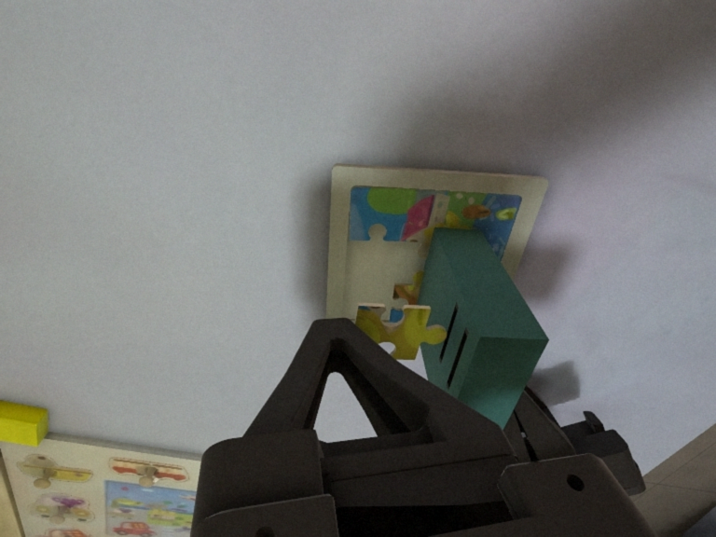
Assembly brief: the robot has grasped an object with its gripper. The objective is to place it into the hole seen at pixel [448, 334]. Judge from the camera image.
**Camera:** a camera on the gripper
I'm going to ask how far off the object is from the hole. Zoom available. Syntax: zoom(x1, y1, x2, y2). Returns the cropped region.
zoom(360, 290, 510, 440)
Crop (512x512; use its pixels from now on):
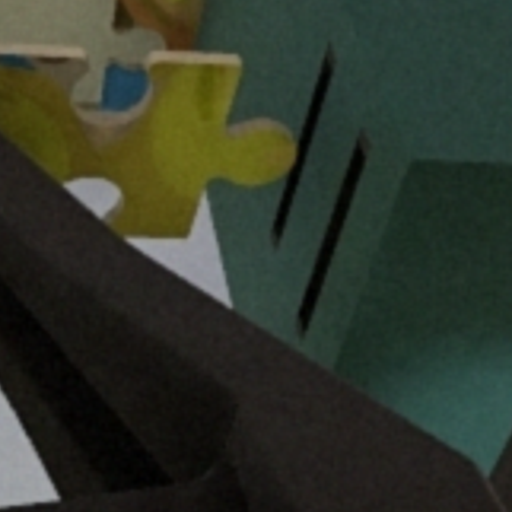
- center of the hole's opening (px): [301, 153]
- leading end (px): [293, 153]
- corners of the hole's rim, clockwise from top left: [325, 53], [332, 71], [278, 244], [273, 225]
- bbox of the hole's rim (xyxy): [273, 53, 332, 244]
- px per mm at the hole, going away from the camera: 2.5
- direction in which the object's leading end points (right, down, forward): [0.99, 0.06, 0.15]
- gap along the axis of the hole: 4 mm
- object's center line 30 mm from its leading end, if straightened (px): [53, 142]
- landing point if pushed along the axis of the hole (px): [323, 155]
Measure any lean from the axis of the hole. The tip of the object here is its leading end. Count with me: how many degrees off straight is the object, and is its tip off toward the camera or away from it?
4 degrees, away from the camera.
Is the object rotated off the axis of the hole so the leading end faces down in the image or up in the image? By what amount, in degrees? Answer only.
up, 1 degree
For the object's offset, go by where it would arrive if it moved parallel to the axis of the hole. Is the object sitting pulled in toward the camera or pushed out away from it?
Pulled in toward the camera, 8 mm.
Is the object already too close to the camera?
Yes
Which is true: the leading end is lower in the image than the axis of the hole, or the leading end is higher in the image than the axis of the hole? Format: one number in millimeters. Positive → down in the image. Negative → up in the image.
0
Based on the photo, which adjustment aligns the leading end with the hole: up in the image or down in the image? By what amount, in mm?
0 mm
